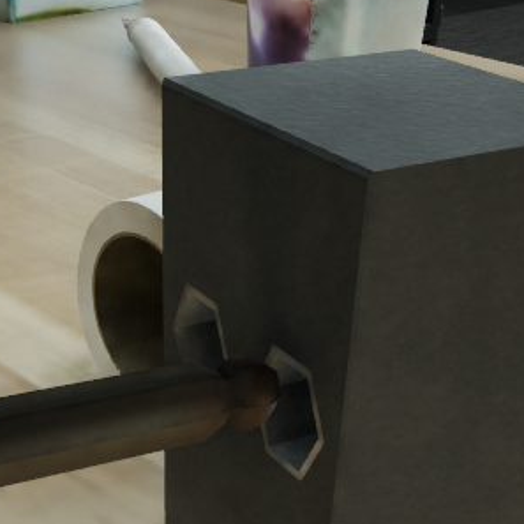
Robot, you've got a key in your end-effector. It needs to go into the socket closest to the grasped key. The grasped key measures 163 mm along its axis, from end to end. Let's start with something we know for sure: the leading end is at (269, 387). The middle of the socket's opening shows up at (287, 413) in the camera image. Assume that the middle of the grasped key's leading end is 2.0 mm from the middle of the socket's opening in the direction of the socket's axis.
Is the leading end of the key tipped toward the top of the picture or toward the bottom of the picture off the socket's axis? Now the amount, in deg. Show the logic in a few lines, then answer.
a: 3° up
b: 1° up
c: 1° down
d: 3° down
Leading end at (269, 387)
30 mm back along its center line: (59, 429)
If it were straight, that would be at (58, 442)
The difference has a component of 11.7 px toward the top of the picture
At about 8.48 px/mm, that's 11.7 / 8.48 = 1.4 mm
Its rear end leans asin(1.4 / 30) = 3° that way, so its leading end points toward the bottom of the picture
Answer: d
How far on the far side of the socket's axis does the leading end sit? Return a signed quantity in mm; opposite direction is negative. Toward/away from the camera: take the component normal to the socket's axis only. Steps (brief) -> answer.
Leading end at (269, 387), socket at (287, 413)
Gap along the axis ≈ 2.0 mm
Pushed straight in, it lands at (282, 383)
Its miss has a component of 2.5 px nearer to the camera
Scale that way ≈ 3.86 px/mm
Offset = 2.5 / 3.86 = 0.6 mm
Answer: -0.6
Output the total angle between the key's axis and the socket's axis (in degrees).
4°
